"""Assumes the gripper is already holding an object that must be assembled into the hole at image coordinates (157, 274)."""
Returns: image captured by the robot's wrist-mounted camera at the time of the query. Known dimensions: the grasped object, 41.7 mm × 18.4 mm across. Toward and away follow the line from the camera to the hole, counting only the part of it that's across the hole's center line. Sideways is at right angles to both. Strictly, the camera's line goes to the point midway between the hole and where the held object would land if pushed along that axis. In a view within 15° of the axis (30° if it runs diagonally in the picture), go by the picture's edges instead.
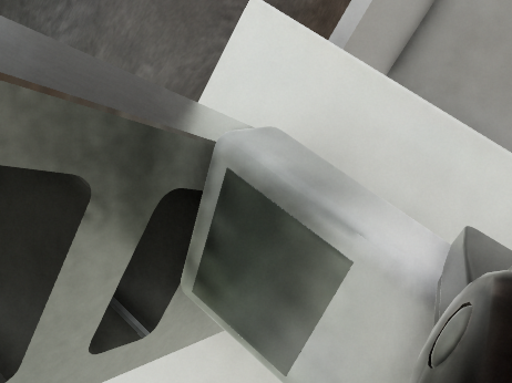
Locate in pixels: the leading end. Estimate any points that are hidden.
(219, 209)
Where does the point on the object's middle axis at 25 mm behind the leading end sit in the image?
(305, 277)
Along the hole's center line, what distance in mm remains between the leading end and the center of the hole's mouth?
1.0 mm
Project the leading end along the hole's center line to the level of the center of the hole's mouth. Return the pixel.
(216, 206)
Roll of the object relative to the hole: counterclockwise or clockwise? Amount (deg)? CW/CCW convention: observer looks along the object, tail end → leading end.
19° counterclockwise
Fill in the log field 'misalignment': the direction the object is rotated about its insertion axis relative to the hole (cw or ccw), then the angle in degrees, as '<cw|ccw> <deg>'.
ccw 19
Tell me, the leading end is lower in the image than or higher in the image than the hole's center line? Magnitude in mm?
19.3 mm higher
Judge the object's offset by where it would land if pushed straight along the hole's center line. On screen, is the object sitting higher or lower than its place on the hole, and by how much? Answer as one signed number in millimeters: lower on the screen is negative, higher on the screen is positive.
+19.3 mm
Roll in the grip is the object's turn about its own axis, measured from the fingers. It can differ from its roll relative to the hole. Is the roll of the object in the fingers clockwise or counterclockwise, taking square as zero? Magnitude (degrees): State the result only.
9° counterclockwise
